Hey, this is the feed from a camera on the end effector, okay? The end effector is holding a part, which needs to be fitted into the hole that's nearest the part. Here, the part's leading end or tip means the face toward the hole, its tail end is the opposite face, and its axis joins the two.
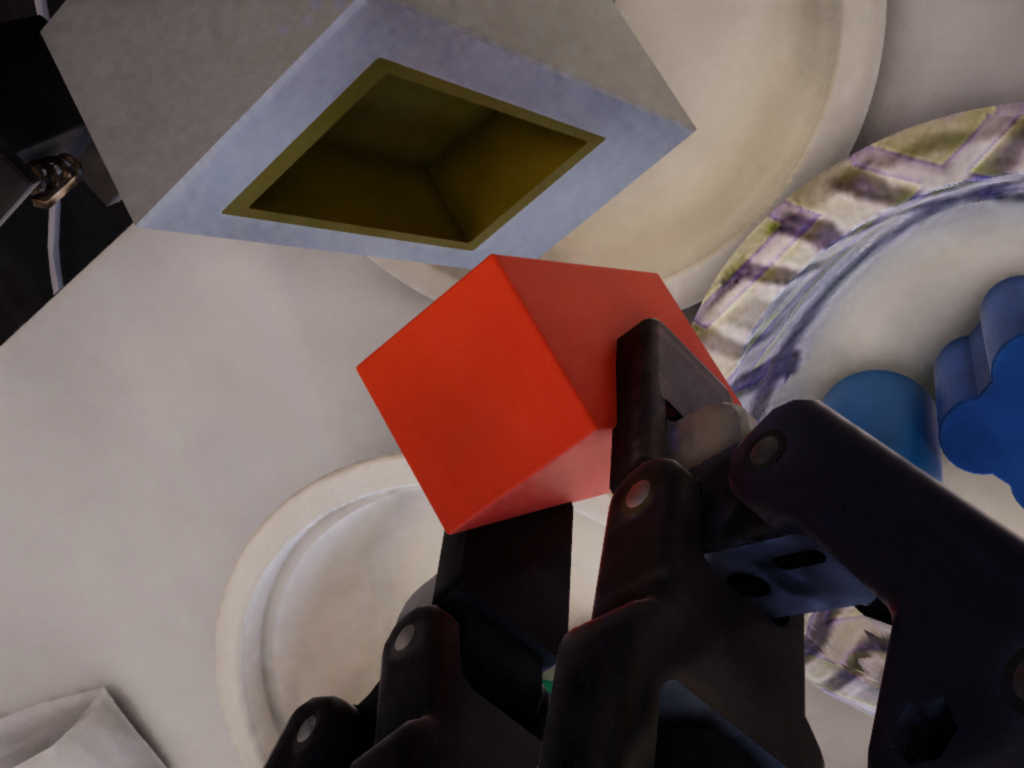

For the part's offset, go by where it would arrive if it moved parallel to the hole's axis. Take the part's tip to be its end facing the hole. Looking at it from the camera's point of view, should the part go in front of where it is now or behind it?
front
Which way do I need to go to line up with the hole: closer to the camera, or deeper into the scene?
Closer to the camera.
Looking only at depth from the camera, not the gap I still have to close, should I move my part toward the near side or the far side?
Toward the near side.
